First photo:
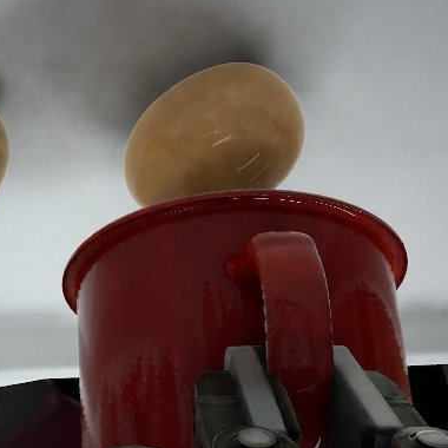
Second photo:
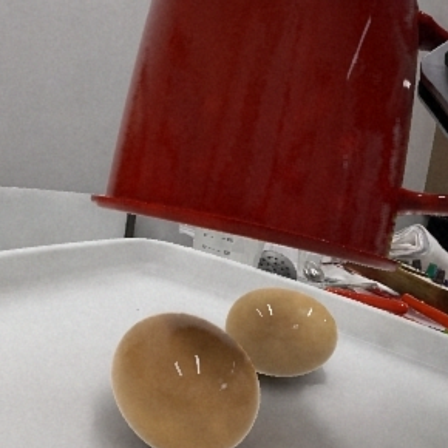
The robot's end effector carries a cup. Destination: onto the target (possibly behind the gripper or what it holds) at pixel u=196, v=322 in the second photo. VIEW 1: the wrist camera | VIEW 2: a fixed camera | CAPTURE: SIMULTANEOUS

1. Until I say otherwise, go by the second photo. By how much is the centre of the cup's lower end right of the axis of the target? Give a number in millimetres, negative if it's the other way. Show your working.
Leading end at (247, 234), target at (196, 322)
Gap along the axis ≈ 29.9 mm
Pushed straight on, it lands at (227, 327)
Its miss has a component of 31.5 px right
Scale that way ≈ 3.21 px/mm
Offset = 31.5 / 3.21 = 9.8 mm
So: 9.8

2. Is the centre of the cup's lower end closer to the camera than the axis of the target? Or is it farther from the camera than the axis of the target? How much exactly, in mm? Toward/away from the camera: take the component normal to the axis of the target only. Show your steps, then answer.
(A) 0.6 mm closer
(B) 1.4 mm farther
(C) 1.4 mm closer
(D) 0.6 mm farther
The second photo: leading end at (247, 234), target at (196, 322)
The first photo: leading end at (229, 275), target at (227, 201)
Let g be the gap along the axis, d the offset away from the second photo's camera, and s the offset to the right in the second photo
s ≈ 9.8 mm
In the second photo it looks 28.8 mm out along the axis: 0.95 g + 0.3 d - 0.01 s = 28.8
In the first photo it looks -2.7 mm across the axis (right is positive): -0.99 d - 0.13 s = -2.7
Solving: g = 30.0 mm, d = 1.4 mm
So: B

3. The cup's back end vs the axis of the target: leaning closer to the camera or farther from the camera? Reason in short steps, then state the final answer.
Leading end at (247, 234)
50 mm back along its center line: (277, 76)
If it were straight, that would be at (279, 73)
The difference has a component of 2.4 px farther from the camera
At about 0.87 px/mm, that's 2.4 / 0.87 = 2.8 mm
Its back end leans asin(2.8 / 50) = 3° that way, so its leading end points closer to the camera
So: farther

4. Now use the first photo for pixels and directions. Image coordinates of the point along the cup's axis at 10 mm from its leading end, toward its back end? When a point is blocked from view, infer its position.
(232, 308)

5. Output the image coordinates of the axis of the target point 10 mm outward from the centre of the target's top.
(232, 229)

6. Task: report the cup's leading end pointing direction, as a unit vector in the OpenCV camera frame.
[-0.02, -0.89, 0.46]

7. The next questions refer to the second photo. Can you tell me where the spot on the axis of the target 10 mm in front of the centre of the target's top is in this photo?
(202, 291)

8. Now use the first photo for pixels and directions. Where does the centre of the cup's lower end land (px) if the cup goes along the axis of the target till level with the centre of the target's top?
(215, 185)
